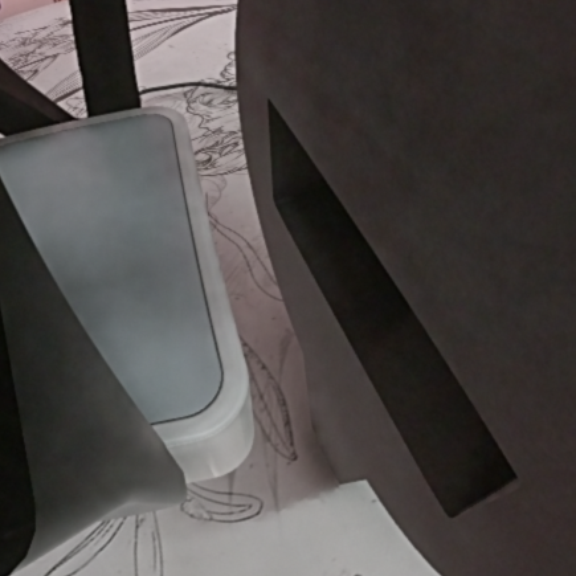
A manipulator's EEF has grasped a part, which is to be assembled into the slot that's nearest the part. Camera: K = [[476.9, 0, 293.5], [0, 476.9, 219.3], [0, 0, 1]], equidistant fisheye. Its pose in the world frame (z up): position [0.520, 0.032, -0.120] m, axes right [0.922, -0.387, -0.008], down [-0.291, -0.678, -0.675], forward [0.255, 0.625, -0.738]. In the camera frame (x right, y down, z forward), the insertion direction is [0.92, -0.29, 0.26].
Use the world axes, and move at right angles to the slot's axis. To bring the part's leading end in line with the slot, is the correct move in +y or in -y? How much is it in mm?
-y, 16.8 mm
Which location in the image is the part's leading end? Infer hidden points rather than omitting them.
(214, 258)
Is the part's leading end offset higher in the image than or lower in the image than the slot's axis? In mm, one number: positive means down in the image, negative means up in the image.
-12.9
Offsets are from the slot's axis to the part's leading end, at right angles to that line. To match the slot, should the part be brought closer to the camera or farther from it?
Closer
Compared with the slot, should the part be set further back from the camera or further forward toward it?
Further forward
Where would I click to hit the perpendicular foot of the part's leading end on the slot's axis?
(246, 335)
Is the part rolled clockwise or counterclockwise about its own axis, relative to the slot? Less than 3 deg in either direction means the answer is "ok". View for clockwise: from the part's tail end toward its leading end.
ok
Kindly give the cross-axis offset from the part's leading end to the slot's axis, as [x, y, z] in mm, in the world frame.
[0.0, -16.8, 1.8]
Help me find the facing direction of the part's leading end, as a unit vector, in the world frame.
[0.99, -0.11, -0.05]
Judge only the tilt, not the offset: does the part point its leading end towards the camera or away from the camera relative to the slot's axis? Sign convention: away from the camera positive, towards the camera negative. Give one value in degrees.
-1
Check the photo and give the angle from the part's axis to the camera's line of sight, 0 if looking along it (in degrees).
87 deg
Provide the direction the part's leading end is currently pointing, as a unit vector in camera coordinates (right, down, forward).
[0.96, -0.18, 0.22]
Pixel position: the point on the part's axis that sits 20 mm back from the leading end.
(99, 281)
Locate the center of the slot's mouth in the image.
(354, 295)
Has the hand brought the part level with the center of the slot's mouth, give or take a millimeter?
No
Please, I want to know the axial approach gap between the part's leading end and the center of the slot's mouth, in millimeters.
17.6 mm
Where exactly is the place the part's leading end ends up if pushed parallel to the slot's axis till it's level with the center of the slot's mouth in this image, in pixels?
(310, 227)
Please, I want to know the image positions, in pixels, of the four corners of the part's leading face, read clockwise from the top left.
(184, 107), (256, 399), (260, 449), (194, 187)
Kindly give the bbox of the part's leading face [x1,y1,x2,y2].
[184, 107, 260, 449]
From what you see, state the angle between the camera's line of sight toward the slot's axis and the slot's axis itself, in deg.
71 deg
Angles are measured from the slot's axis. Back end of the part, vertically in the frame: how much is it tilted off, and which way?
7°, up
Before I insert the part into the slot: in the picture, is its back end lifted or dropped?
Lifted
